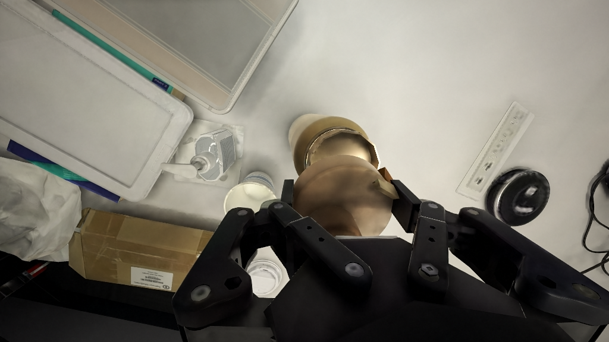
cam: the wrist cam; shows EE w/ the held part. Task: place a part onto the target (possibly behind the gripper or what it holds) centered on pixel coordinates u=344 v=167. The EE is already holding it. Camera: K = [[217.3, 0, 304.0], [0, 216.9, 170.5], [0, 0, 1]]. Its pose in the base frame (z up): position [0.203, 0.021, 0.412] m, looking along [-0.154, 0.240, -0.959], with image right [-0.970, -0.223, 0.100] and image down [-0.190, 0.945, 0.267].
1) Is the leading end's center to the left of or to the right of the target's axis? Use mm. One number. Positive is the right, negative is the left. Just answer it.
-12.3

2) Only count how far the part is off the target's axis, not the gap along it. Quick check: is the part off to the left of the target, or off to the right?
It's off to the left.

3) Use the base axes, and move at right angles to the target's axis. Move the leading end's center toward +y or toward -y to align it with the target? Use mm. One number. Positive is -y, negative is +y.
20.9

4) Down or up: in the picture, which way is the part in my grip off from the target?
down

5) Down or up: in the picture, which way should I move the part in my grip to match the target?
up

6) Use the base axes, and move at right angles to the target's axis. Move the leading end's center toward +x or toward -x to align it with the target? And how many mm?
7.8 mm -x

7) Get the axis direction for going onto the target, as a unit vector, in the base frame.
[0.00, 0.00, -1.00]

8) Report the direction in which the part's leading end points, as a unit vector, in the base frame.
[0.02, -0.13, -0.99]

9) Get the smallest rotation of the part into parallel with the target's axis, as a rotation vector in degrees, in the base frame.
[7, 1, 0]

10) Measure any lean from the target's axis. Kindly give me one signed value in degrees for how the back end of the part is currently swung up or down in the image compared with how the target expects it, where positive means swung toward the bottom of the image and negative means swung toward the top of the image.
+7°

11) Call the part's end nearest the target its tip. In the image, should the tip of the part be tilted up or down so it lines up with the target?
down
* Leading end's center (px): (337, 198)
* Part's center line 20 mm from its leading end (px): (344, 212)
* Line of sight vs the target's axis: 22°
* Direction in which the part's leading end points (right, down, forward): [-0.09, -0.39, 0.92]
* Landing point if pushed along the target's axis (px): (330, 187)
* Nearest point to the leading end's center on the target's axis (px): (353, 176)
